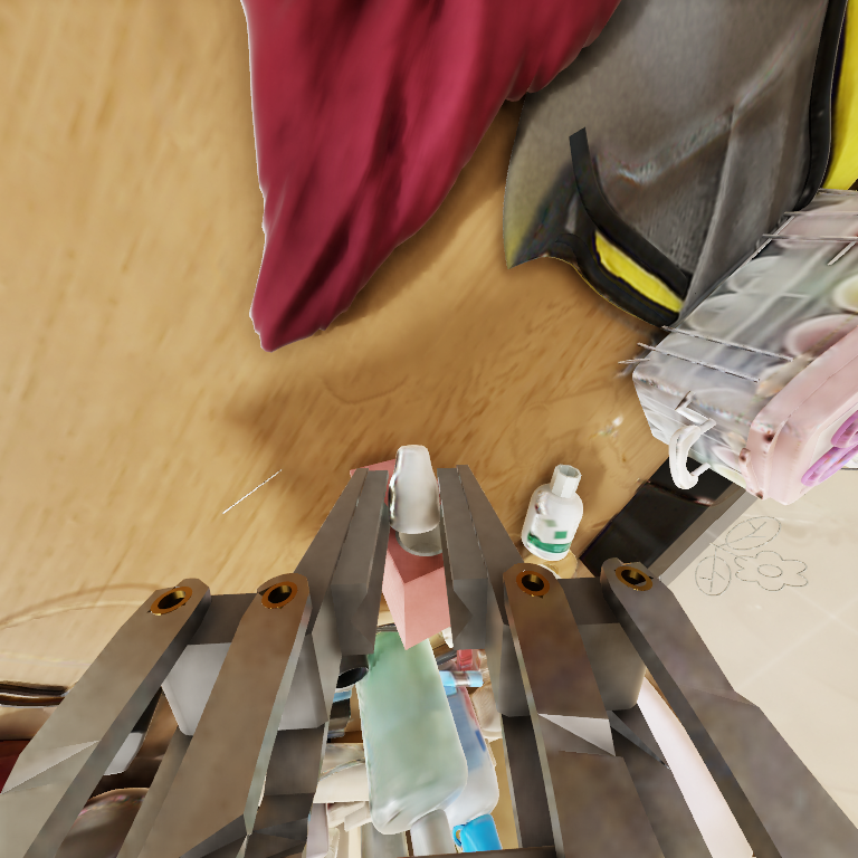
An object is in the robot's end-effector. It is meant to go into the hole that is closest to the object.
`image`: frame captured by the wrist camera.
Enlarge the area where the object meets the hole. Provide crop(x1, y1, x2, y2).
crop(340, 440, 500, 600)
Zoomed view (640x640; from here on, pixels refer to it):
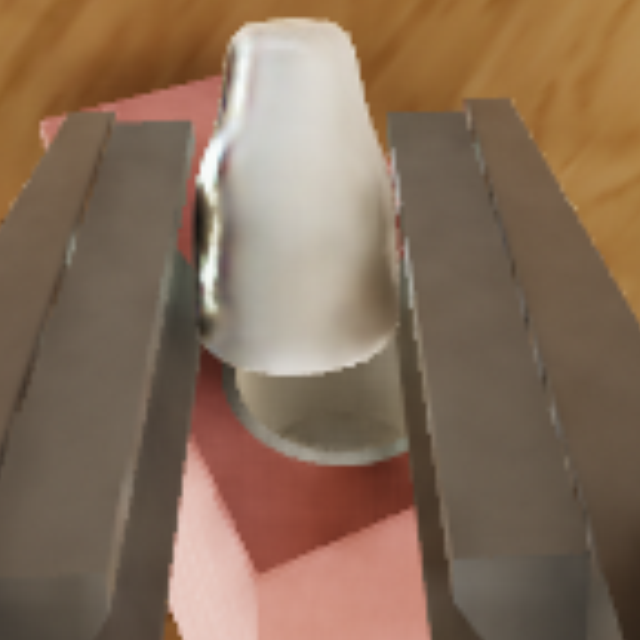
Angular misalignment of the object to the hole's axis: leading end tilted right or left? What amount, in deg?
1° right
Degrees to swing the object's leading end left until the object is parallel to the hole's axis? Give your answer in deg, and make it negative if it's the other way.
1
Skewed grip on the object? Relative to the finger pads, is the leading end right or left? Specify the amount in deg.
2° left
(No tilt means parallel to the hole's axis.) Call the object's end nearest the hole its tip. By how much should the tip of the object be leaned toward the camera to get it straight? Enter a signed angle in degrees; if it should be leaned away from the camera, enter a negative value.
-22°
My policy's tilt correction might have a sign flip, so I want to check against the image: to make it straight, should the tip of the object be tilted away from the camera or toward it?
The tip should be tilted away from the camera.
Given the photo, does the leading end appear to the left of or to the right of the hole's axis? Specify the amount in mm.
4.4 mm left
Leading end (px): (297, 337)
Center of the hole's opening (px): (342, 365)
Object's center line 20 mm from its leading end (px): (296, 132)
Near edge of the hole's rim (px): (343, 454)
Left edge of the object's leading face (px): (196, 338)
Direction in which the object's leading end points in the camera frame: [0.00, 0.99, 0.10]
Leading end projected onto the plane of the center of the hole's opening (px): (297, 367)
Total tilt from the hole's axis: 22°
